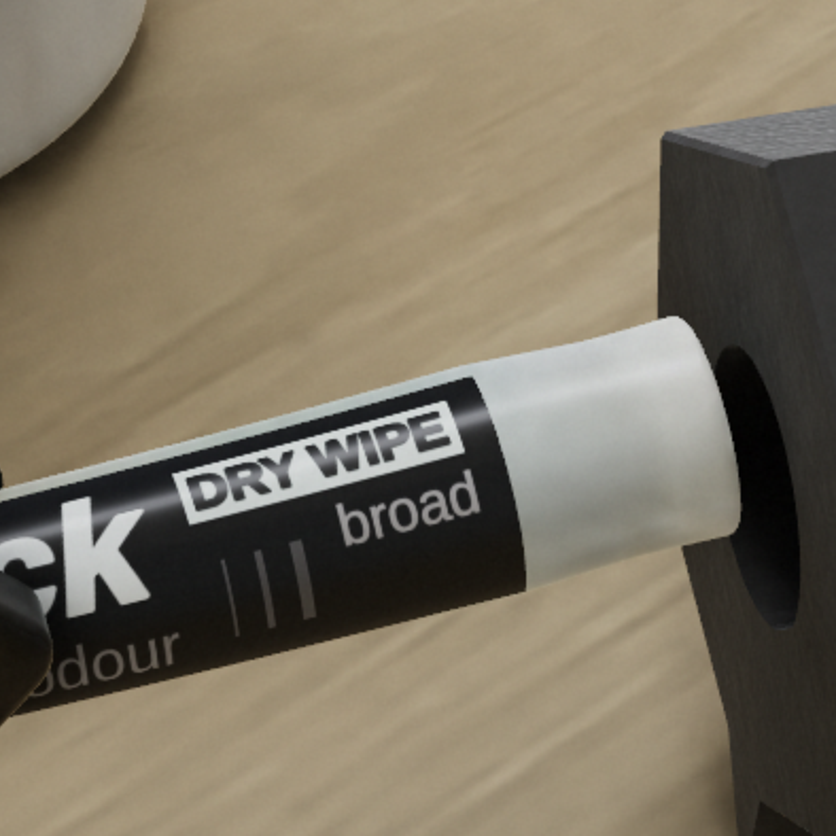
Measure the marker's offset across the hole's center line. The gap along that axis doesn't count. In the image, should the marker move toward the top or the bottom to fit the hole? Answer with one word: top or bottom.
bottom
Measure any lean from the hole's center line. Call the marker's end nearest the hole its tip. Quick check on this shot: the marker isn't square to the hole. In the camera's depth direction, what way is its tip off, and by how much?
Toward the camera, 2°
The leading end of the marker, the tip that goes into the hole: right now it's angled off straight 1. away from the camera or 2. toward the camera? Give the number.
2
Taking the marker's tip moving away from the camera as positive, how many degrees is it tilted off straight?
-2°
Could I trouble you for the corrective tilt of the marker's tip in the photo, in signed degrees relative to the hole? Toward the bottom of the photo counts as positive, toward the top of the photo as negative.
+4°
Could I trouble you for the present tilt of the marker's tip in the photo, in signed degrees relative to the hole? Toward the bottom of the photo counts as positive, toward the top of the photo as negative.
-4°
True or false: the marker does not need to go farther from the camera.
False
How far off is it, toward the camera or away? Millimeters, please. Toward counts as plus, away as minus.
+2.7 mm
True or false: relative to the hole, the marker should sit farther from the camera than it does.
True
